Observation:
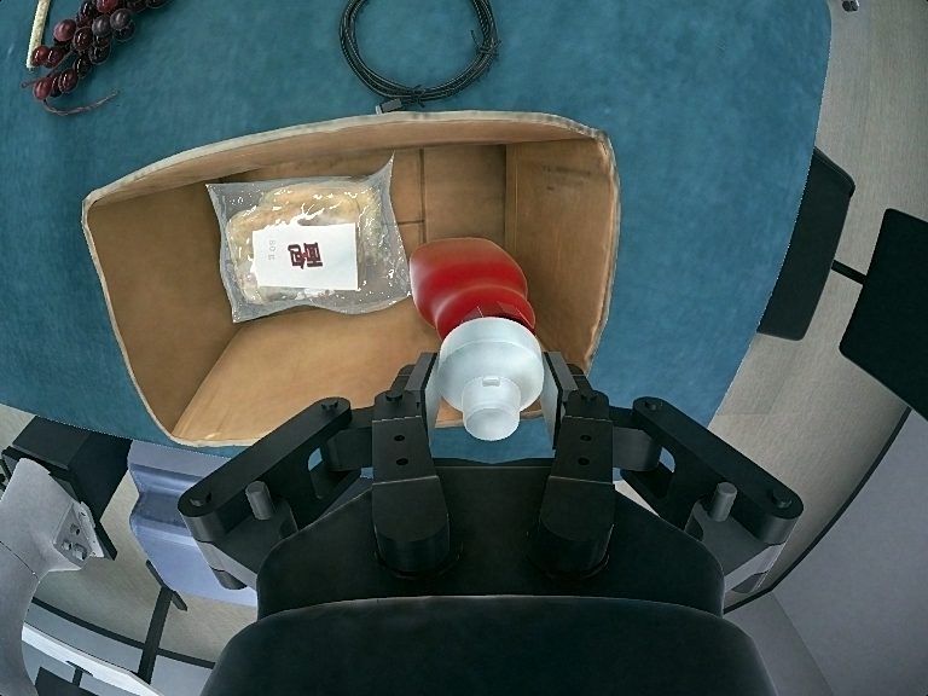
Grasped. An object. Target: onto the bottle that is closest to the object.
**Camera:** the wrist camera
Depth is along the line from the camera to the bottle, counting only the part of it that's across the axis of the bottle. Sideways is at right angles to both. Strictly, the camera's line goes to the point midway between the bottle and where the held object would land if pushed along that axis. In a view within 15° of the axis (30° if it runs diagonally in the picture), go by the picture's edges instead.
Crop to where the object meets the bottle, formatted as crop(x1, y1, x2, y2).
crop(390, 280, 590, 480)
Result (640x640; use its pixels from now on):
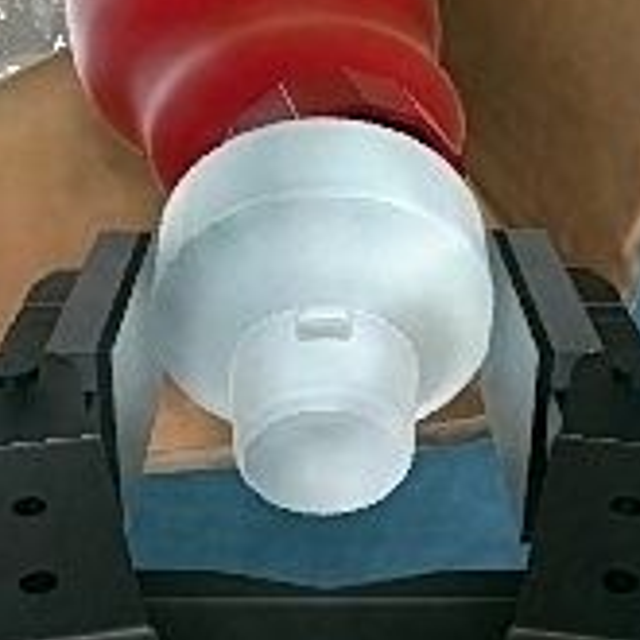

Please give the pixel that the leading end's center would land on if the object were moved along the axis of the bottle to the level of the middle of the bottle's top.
(298, 195)

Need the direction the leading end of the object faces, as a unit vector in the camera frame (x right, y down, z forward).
[0.04, -0.63, 0.78]

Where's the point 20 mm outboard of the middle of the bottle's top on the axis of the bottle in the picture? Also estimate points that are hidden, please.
(386, 293)

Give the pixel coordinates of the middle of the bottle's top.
(350, 219)

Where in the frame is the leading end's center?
(321, 249)

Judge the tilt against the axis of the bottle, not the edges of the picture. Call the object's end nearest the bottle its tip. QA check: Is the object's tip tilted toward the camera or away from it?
The tip is tilted 5.6° toward the camera.

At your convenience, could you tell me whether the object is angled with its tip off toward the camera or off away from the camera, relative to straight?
Toward

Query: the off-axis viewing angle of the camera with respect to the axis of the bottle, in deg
31.6

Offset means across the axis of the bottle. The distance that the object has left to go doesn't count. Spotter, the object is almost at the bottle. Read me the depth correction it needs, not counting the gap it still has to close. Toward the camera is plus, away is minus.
-7.1 mm

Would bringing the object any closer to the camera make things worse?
Yes

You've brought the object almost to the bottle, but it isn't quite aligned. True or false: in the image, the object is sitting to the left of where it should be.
True

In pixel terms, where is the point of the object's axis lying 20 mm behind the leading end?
(323, 361)

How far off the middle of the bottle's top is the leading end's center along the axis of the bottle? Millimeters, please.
15.3 mm

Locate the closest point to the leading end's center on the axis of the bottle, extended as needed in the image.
(377, 274)

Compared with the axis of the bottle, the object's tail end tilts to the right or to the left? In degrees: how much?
14.7 deg left

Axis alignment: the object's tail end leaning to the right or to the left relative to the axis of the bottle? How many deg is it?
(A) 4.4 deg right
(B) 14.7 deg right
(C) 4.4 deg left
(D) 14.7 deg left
D
